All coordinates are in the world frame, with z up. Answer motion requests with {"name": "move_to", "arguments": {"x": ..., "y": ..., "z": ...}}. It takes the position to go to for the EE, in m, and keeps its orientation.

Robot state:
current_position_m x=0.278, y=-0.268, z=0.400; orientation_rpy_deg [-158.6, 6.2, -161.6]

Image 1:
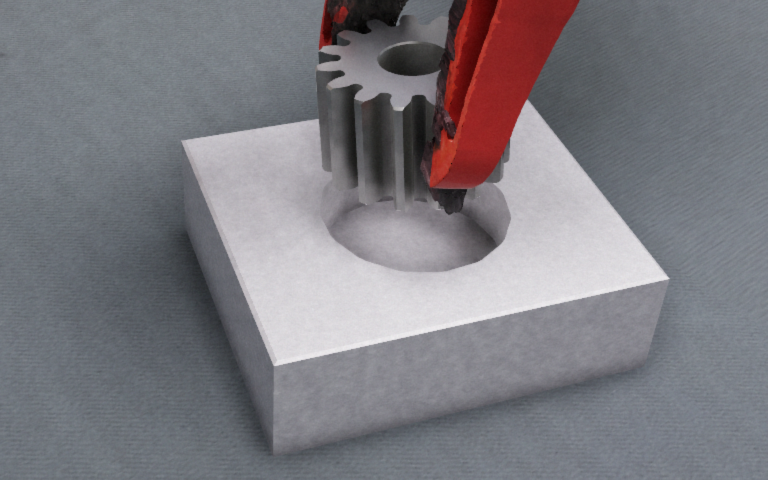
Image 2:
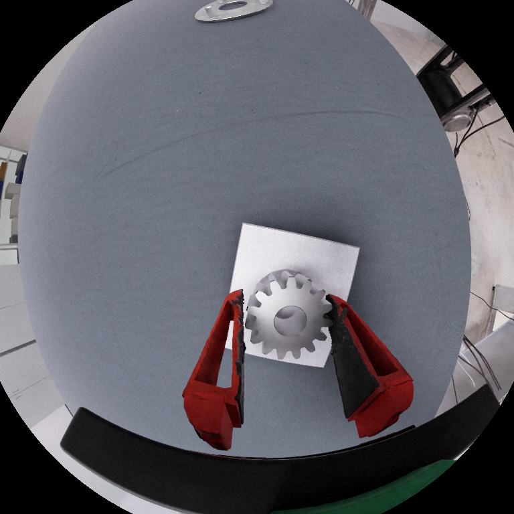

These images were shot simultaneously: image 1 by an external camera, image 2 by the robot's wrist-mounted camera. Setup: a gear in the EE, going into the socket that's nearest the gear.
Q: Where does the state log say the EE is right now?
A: x=0.278, y=-0.268, z=0.400
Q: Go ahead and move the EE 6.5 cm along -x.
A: {"name": "move_to", "arguments": {"x": 0.213, "y": -0.268, "z": 0.400}}
